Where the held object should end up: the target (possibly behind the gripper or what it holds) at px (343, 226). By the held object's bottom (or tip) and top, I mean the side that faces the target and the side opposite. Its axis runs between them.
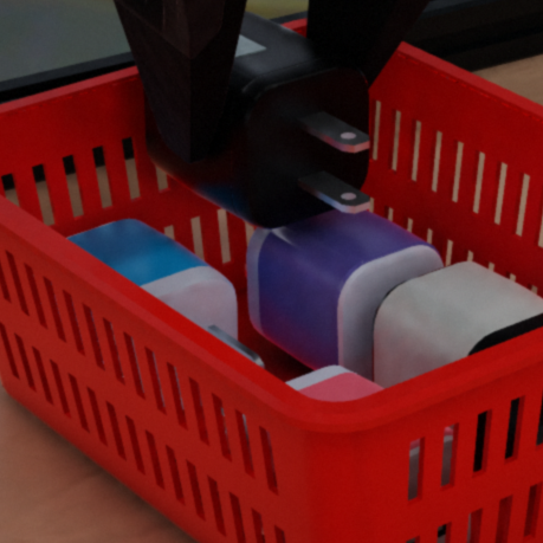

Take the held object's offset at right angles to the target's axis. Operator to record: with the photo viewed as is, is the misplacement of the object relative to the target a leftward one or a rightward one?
Leftward

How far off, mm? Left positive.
17.3 mm

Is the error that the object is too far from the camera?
Yes
